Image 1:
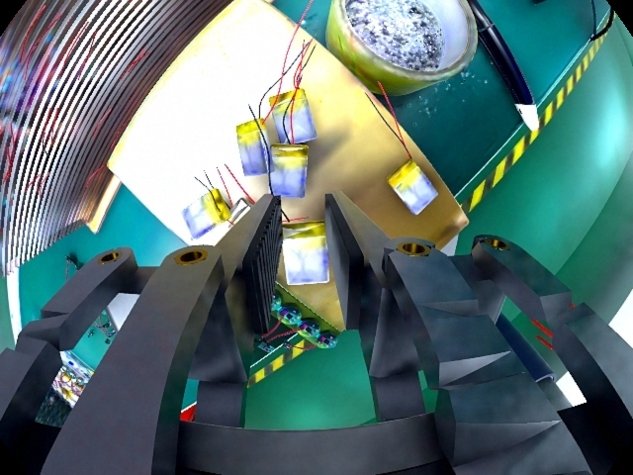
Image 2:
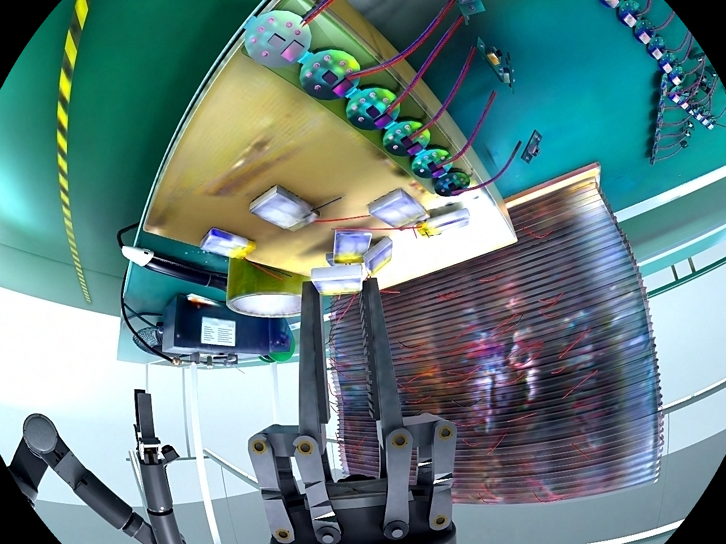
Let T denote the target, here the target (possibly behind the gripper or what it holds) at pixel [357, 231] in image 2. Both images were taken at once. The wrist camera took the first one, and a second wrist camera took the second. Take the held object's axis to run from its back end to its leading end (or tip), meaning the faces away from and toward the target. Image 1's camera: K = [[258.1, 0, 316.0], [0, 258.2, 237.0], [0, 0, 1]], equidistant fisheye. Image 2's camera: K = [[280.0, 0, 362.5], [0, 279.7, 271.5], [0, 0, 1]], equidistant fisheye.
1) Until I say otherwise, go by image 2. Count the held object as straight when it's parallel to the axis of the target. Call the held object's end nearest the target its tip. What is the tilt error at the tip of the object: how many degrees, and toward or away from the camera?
3° toward the camera

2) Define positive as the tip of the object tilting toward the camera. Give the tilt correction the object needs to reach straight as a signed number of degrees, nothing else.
-3
